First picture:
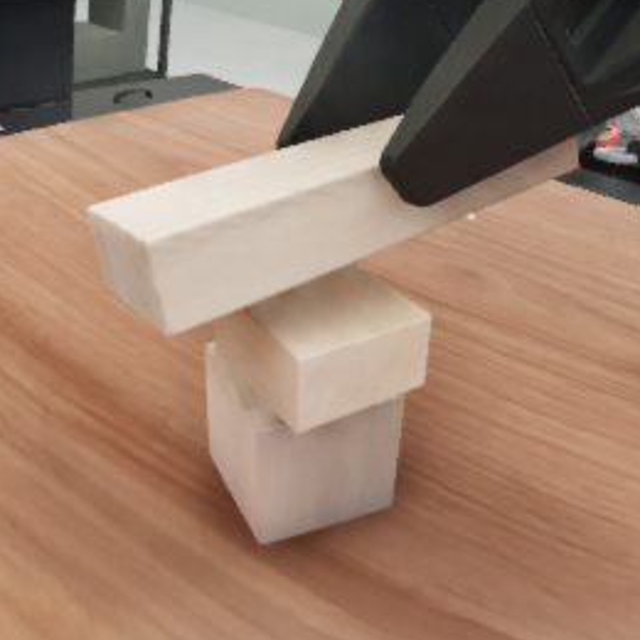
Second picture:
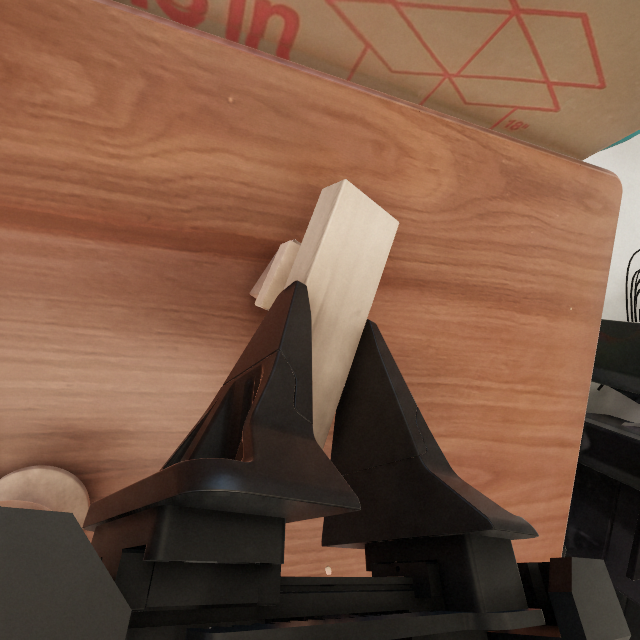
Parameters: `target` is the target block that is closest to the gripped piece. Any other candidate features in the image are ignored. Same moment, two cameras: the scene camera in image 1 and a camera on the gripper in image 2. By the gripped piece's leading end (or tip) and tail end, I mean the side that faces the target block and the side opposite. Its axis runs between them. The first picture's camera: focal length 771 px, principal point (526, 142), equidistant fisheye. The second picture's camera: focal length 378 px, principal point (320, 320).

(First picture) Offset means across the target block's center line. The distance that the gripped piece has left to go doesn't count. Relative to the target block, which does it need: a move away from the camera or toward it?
toward

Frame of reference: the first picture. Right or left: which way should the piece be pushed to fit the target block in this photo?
It should be pushed to the left.

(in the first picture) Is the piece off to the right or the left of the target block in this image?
The right

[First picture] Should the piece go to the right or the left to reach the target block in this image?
The left

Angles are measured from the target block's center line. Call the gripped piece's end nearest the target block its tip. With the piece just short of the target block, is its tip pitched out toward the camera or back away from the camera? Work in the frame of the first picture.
Out toward the camera

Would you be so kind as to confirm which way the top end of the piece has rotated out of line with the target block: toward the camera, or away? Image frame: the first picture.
Away

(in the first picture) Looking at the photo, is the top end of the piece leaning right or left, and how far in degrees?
Left, 15°

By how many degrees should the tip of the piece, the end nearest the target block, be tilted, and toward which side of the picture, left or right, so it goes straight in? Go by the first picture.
15° to the left

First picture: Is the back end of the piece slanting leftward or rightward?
It slants leftward.
